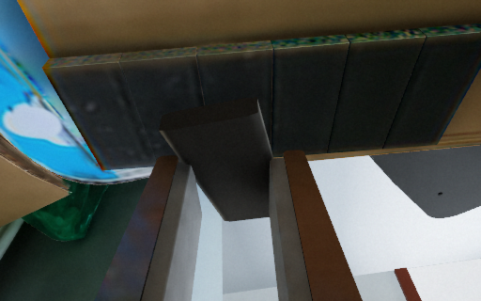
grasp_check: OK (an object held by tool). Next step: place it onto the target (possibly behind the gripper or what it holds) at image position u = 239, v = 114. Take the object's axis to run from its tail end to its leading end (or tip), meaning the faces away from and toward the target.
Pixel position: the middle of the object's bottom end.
x=236, y=165
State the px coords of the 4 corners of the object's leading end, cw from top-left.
x=161, y=113, x=256, y=95, x=285, y=199, x=224, y=207
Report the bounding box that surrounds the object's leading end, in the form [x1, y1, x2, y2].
[161, 95, 285, 207]
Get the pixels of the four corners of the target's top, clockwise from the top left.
x=195, y=54, x=274, y=47, x=271, y=158, x=214, y=163
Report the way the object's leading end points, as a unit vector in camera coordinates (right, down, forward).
[-0.02, -0.80, 0.59]
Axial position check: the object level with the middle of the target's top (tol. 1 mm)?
no
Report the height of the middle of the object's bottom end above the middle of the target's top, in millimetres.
23 mm
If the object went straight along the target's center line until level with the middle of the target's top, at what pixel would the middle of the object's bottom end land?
x=232, y=107
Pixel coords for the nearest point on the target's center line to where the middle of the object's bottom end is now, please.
x=245, y=172
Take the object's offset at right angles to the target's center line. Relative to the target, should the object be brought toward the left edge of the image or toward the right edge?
It should be brought toward the right edge.
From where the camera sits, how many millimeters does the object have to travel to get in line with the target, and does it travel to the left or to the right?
2 mm, to the right
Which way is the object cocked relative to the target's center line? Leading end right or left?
right
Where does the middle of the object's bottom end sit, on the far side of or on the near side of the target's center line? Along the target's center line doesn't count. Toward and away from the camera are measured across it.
near side
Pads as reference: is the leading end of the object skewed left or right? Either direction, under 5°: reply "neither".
neither
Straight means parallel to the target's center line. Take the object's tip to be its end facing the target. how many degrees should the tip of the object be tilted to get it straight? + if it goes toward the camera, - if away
-8°
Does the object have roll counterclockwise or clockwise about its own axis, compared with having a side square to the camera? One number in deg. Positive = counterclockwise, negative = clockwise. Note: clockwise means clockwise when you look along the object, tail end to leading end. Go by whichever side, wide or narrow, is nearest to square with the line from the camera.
14
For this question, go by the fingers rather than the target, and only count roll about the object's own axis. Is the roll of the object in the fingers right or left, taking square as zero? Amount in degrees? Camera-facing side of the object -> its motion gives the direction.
left, 11°
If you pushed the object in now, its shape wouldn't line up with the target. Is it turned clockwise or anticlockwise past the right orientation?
It's turned anticlockwise past it.
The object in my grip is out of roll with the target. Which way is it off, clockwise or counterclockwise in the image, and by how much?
Counterclockwise, by 11°.
